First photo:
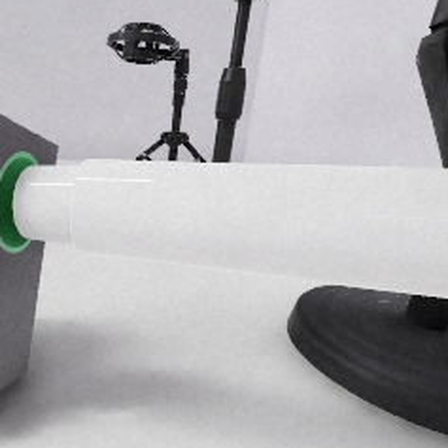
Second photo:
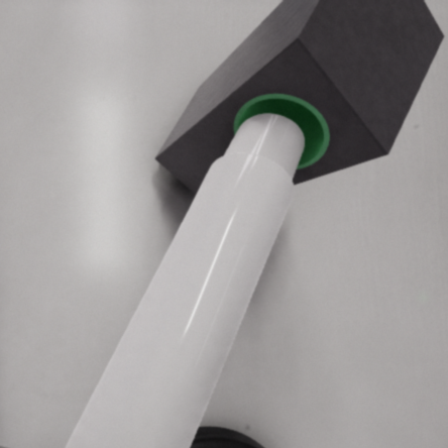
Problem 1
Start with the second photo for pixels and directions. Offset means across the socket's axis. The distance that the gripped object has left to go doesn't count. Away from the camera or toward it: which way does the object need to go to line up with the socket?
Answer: away

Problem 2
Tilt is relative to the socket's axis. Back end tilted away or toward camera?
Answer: toward

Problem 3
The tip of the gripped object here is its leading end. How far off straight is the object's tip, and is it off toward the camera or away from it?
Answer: 1.9°, away from the camera

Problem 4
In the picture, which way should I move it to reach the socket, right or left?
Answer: right

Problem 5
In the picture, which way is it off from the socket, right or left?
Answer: left

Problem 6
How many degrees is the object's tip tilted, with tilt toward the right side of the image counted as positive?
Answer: -3.4°

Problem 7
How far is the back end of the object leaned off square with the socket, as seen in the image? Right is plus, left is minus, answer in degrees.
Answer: 3.4°

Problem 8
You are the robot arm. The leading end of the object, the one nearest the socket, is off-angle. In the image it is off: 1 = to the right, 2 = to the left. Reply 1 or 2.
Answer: 2
